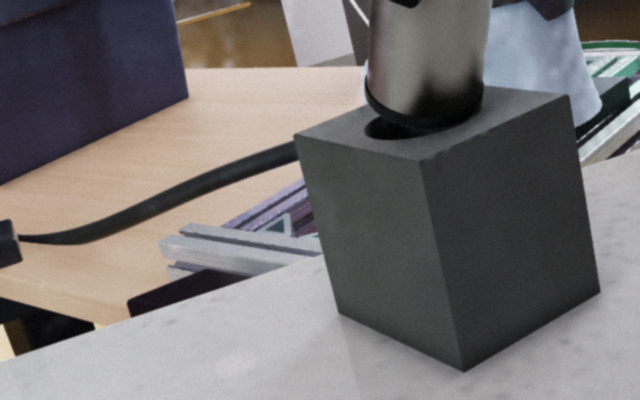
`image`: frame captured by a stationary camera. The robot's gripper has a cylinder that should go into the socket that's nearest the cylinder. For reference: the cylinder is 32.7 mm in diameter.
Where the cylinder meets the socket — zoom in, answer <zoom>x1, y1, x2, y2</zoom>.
<zoom>330, 0, 540, 210</zoom>
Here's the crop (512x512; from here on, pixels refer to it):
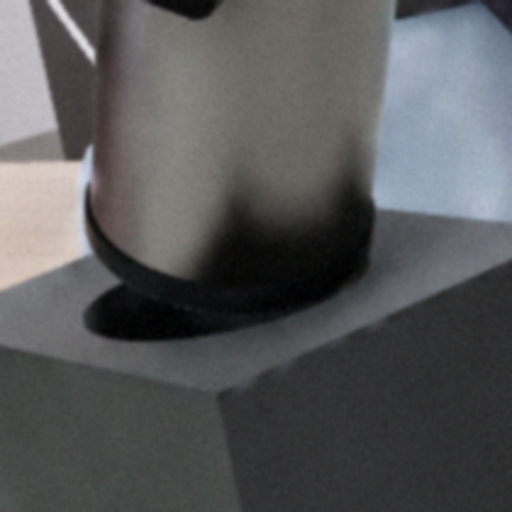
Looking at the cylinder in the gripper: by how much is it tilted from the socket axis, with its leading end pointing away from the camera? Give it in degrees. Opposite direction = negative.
22
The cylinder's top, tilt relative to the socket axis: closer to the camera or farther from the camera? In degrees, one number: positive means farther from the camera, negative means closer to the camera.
-22
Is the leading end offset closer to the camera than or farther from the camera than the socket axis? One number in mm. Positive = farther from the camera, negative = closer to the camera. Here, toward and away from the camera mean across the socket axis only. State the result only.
-1.6
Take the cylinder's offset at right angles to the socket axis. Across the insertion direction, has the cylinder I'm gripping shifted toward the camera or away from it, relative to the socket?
It has shifted toward the camera.
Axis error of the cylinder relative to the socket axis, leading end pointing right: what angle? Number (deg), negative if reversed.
-13
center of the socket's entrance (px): [224, 288]
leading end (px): [227, 226]
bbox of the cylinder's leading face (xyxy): [83, 144, 373, 316]
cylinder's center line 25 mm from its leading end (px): [242, 36]
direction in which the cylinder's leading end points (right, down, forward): [0.01, 0.74, 0.67]
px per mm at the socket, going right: 8.8
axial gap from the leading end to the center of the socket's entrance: 7.5 mm
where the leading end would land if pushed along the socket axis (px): [241, 289]
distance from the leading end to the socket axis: 2.4 mm
